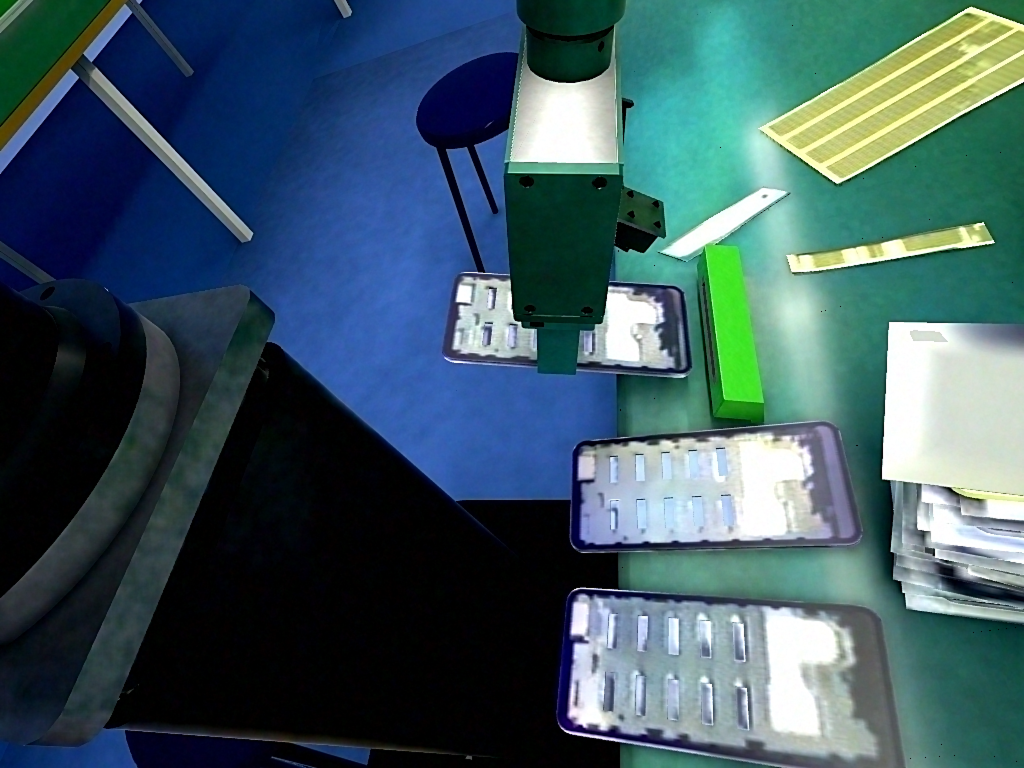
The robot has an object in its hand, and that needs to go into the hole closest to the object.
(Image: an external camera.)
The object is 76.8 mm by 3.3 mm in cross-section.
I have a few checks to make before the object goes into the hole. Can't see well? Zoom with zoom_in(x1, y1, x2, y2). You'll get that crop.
zoom_in(390, 50, 830, 490)
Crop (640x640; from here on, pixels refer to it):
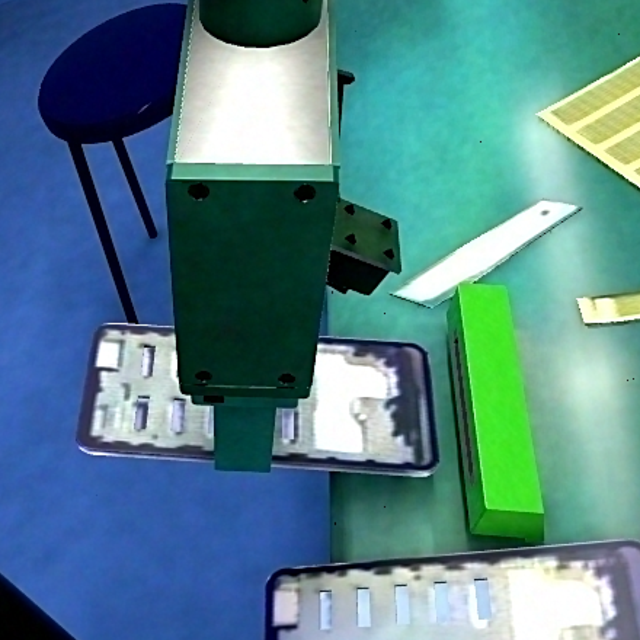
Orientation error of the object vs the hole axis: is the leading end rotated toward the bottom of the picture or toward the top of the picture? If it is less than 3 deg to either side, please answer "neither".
neither
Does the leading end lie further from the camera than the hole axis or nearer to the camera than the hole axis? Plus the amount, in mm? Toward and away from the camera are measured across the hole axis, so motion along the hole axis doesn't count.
Hard to tell from this view: somewhere between 4.0 mm nearer and 6.0 mm further. A closer look or another angle would help.
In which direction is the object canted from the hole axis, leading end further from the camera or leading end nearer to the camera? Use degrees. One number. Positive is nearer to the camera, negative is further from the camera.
-0.2
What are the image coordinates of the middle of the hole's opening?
(463, 403)
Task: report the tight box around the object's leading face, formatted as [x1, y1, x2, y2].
[427, 350, 441, 468]
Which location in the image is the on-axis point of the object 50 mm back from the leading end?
(326, 400)
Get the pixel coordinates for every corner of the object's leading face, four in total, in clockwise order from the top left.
(429, 350), (441, 464), (439, 468), (427, 354)
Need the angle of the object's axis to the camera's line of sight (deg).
75.6 deg
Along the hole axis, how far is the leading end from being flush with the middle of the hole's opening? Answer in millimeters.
12.9 mm
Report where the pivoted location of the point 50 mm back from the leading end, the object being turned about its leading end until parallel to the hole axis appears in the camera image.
(326, 399)
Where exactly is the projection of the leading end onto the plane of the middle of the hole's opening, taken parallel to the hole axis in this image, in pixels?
(462, 409)
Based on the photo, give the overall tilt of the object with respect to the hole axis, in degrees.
0.5 deg
